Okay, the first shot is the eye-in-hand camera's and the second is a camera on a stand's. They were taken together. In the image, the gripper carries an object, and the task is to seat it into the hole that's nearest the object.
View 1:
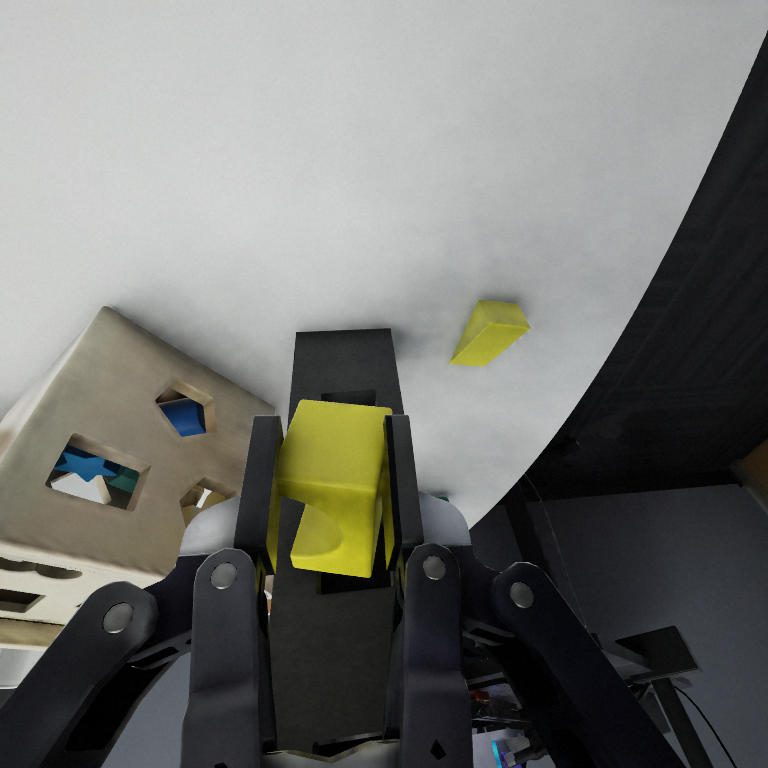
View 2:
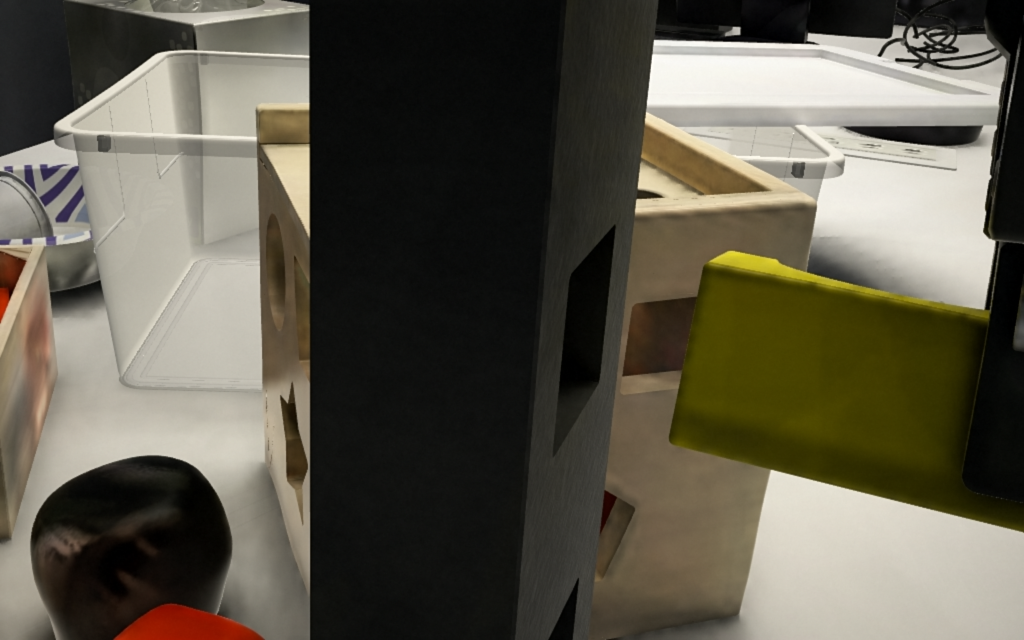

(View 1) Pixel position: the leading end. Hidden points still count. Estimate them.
[341, 533]
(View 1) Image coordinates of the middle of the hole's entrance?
[354, 549]
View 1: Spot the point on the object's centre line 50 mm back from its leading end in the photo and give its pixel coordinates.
[334, 459]
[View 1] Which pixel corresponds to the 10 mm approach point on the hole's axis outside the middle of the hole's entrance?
[353, 540]
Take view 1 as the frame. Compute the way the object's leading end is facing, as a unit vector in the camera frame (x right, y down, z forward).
[-0.03, 0.71, 0.70]
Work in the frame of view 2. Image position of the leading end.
[697, 341]
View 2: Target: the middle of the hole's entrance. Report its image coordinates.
[585, 336]
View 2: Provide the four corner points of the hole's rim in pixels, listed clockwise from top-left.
[616, 223], [599, 387], [552, 459], [568, 273]
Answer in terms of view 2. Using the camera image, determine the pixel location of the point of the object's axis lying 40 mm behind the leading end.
[936, 392]
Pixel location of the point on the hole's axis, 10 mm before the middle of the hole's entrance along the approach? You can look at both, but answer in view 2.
[640, 346]
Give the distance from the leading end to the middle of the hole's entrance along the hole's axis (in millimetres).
19.0 mm
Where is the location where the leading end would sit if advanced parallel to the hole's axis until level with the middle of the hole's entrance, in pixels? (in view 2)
[592, 322]
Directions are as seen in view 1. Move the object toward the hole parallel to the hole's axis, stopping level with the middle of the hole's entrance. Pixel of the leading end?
[343, 553]
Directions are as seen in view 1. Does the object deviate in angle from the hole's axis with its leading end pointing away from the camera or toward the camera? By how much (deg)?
Toward, 2°
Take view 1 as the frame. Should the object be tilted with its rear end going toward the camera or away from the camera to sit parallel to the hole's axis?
Toward
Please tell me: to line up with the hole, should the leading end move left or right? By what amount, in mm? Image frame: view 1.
Right, 4.8 mm
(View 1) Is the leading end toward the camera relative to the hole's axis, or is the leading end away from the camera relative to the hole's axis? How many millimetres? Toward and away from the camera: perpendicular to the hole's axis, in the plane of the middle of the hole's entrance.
Toward, 0.6 mm
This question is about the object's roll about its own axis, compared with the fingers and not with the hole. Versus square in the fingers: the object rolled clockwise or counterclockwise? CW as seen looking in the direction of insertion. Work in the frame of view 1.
Clockwise
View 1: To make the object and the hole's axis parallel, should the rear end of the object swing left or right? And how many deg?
Left, 1°
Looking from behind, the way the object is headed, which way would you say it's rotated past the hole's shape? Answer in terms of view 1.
Clockwise.
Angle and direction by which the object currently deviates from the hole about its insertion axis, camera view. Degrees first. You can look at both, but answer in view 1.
13° clockwise
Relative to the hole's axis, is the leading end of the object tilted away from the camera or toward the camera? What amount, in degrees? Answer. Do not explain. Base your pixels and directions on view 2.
0°
